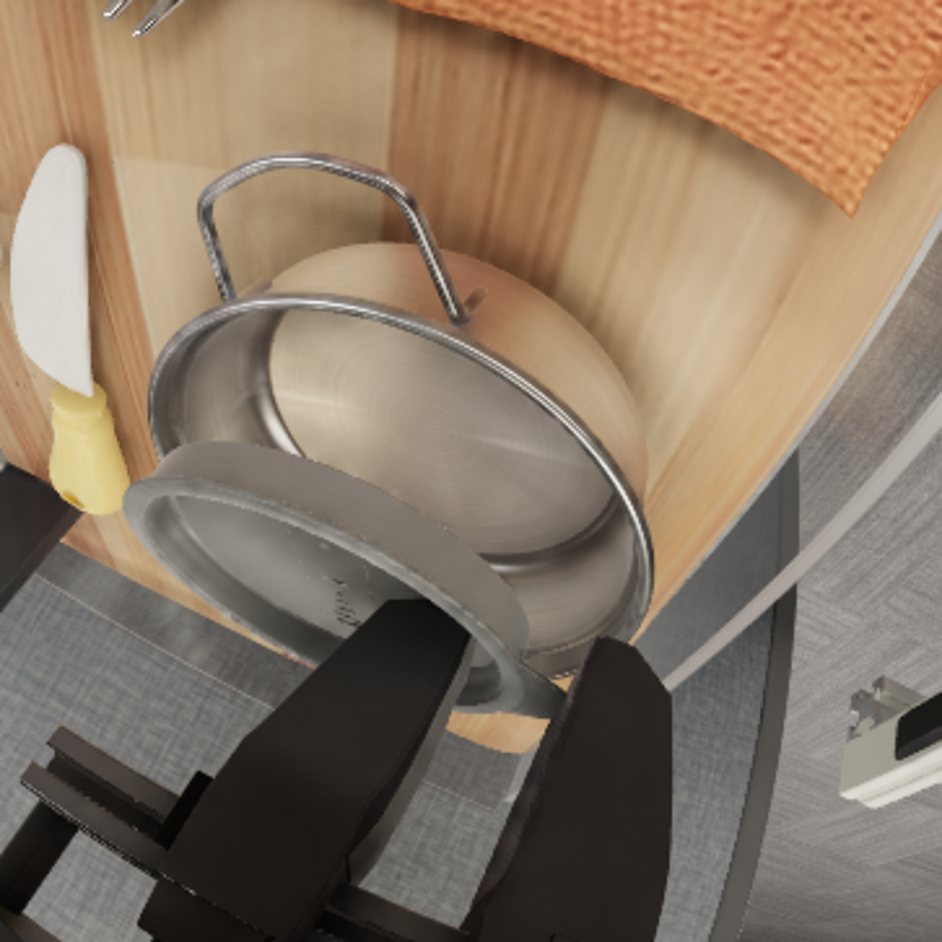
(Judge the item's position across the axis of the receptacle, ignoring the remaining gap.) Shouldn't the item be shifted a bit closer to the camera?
No

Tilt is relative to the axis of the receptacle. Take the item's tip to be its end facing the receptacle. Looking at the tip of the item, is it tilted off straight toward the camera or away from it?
Toward

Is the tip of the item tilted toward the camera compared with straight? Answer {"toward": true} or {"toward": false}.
{"toward": true}

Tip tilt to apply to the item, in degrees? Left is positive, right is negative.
-2°

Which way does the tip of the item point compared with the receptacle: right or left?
Left

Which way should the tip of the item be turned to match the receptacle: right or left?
Right
